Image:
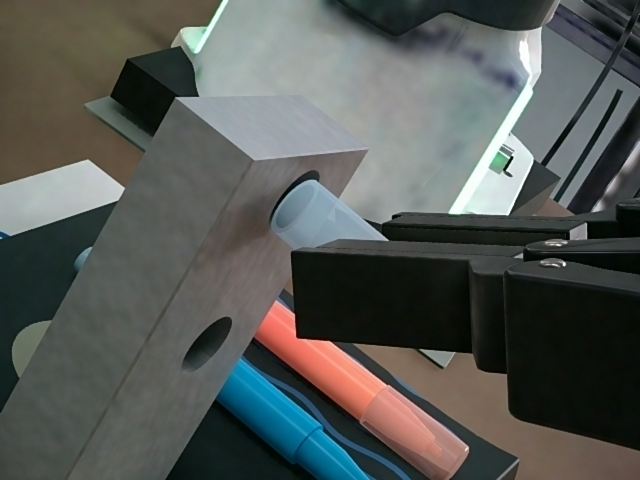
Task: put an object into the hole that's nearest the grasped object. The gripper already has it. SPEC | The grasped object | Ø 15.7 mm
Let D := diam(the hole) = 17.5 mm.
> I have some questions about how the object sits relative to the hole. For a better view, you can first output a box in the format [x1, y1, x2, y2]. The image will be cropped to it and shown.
[250, 120, 390, 260]
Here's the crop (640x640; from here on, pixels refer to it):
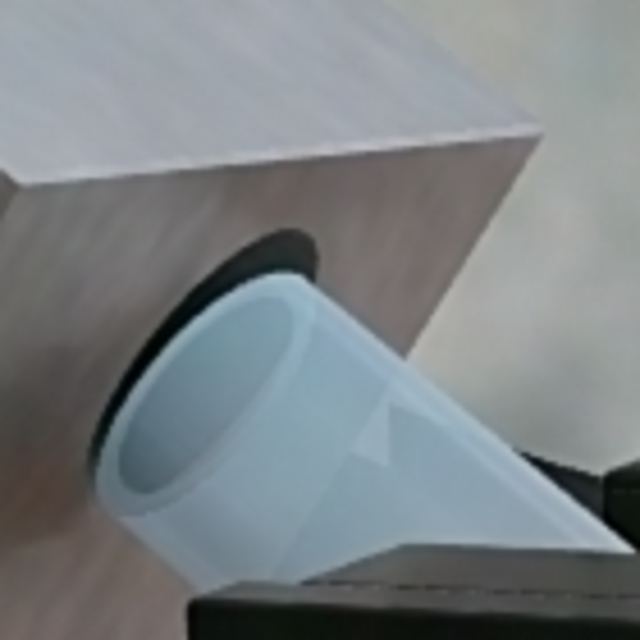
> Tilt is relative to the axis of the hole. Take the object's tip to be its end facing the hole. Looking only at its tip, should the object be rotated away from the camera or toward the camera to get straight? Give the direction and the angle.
Toward the camera, 4°
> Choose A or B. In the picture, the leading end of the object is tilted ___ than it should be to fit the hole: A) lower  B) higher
B
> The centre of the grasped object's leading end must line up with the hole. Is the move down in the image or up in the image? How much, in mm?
up, 1 mm
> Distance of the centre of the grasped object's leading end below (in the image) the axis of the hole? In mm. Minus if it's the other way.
1
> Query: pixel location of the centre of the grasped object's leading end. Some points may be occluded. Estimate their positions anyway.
(206, 395)
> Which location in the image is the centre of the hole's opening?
(202, 369)
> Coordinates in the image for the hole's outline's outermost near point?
(154, 331)
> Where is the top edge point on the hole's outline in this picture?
(310, 234)
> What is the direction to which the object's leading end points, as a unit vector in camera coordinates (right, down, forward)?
[-0.70, -0.60, 0.38]
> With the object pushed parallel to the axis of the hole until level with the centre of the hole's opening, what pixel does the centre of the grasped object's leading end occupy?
(182, 376)
